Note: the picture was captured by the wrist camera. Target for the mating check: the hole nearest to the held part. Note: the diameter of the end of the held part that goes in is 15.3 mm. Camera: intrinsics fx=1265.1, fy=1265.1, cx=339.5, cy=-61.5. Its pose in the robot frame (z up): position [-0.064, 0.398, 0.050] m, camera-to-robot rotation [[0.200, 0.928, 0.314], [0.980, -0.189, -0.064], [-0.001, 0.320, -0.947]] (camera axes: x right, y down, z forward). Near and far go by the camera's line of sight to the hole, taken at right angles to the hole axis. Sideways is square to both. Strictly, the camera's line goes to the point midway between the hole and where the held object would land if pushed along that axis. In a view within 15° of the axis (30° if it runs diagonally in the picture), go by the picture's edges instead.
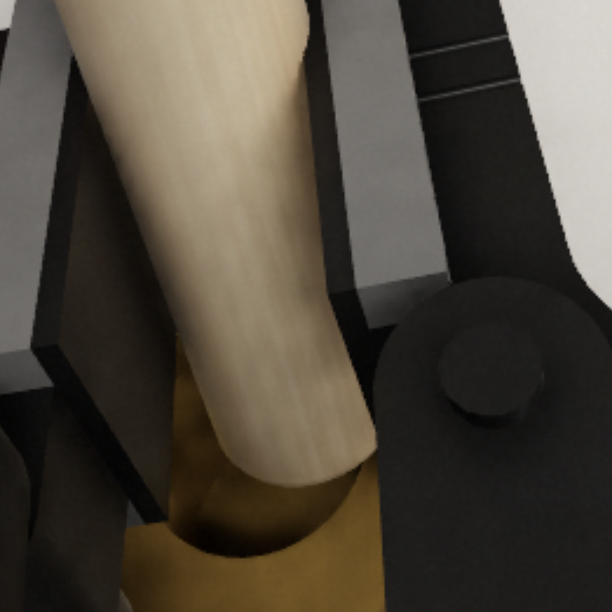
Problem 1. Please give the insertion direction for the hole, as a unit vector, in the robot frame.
[0.92, 0.00, -0.39]

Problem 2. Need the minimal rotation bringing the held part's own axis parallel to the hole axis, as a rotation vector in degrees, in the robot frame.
[0, 13, 0]

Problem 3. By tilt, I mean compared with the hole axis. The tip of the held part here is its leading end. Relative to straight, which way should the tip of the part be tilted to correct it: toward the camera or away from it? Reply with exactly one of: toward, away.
away

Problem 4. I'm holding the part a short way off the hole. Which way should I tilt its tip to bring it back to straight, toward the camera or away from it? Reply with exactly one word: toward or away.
away

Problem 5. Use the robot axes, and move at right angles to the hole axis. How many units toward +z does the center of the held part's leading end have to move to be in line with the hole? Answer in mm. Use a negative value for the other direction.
0

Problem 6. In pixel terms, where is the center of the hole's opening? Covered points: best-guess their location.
(254, 439)

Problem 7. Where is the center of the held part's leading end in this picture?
(309, 414)

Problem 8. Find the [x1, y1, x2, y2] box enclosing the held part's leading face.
[219, 343, 400, 495]

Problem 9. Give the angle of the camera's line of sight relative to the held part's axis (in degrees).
42

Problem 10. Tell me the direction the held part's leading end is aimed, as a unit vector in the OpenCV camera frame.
[0.20, 0.86, 0.47]

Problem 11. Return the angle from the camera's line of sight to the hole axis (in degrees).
30

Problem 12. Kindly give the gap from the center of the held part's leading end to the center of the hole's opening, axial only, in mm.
3

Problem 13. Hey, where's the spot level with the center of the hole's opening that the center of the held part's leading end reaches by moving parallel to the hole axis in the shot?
(316, 430)
